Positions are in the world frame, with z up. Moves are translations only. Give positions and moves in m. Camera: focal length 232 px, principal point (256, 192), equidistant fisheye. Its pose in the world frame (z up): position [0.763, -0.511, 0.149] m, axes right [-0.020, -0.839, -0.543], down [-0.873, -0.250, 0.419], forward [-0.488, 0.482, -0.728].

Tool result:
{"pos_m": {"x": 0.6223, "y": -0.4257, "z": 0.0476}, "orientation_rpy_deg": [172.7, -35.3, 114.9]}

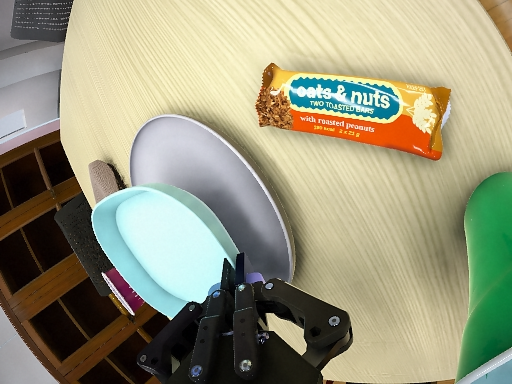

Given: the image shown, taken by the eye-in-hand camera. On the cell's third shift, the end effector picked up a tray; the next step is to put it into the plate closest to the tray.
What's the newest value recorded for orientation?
[172.7, -35.3, 114.9]
